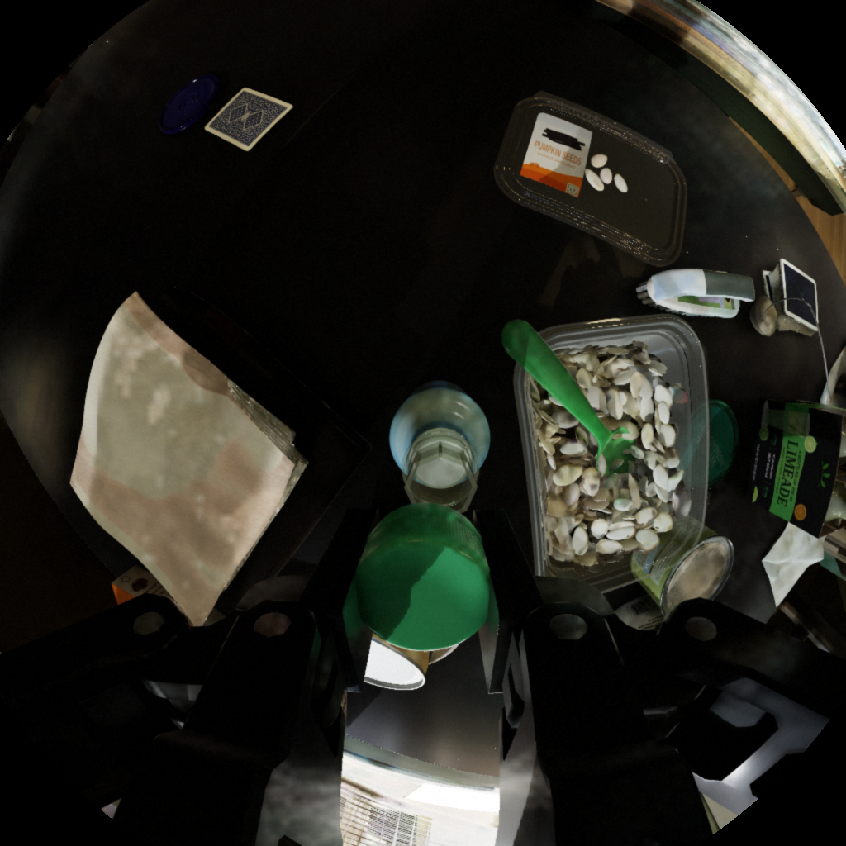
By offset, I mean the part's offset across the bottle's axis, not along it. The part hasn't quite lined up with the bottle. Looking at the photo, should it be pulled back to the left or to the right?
It should be pulled back to the right.
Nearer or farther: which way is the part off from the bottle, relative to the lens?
Farther
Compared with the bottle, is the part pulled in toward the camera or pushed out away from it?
Pushed out
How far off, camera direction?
6.4 mm too far from the camera.
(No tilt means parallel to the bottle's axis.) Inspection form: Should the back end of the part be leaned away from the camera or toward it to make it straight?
The back end should be leaned 5° away from the camera.
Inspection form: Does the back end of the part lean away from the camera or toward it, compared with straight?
The back end leans 5° toward the camera.
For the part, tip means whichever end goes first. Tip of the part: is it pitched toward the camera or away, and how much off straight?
Away, 5°
